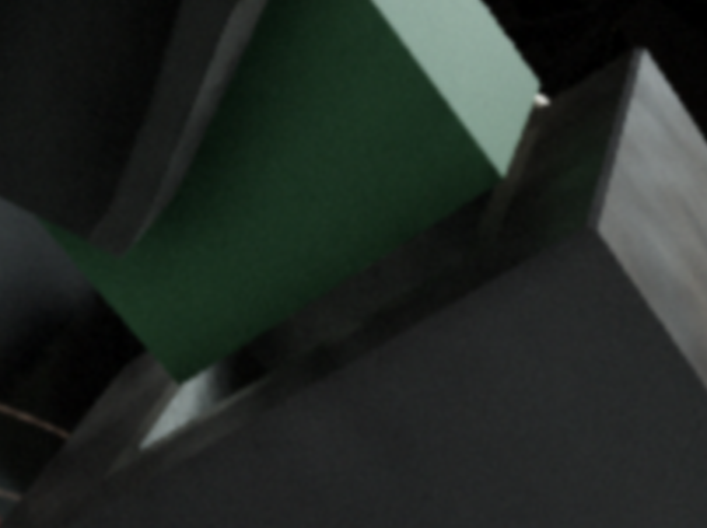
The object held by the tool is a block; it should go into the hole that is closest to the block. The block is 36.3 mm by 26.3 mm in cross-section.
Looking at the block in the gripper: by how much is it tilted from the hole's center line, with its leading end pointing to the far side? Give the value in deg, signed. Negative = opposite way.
-0.4
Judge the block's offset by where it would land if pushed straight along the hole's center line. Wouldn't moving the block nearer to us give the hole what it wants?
No
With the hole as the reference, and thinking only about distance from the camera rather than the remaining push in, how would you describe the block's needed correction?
Further from the camera
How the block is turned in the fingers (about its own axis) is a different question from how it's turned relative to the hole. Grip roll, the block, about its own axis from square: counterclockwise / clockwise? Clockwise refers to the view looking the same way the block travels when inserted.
Counterclockwise
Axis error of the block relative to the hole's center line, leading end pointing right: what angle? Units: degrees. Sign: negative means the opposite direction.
0.9
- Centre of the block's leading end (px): [367, 231]
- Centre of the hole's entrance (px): [330, 294]
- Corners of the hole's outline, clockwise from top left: [226, 322], [512, 146], [464, 257], [136, 452]
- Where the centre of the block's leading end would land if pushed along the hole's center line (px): [387, 258]
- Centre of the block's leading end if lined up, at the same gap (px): [310, 267]
